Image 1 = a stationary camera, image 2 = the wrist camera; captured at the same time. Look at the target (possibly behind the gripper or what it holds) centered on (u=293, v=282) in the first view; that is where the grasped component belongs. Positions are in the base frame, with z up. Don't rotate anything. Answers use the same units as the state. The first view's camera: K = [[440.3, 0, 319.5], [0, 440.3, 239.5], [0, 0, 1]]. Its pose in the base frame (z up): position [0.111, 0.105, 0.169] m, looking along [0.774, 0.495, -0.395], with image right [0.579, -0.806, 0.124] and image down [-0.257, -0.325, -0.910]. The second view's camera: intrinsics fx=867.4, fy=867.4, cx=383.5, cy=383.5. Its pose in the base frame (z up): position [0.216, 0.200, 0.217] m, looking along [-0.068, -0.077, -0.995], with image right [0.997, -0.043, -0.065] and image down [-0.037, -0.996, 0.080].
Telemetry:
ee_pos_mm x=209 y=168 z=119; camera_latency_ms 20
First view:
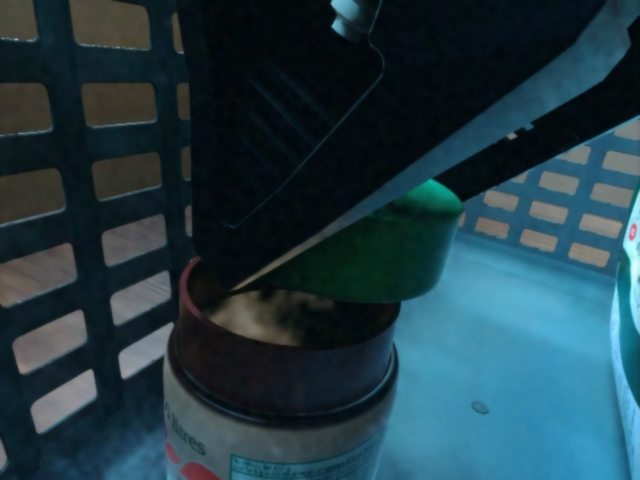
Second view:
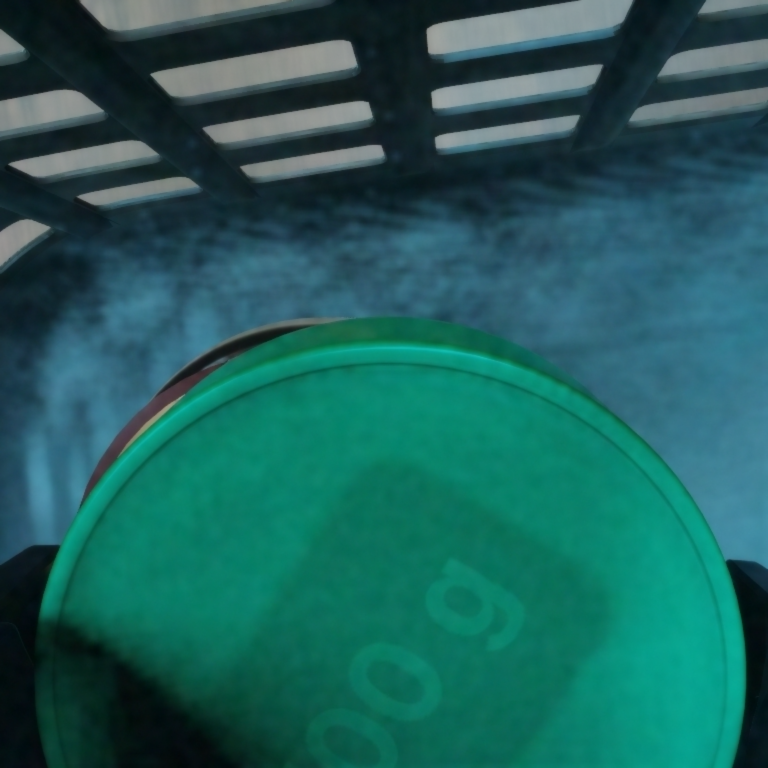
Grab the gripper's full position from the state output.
x=209 y=168 z=119
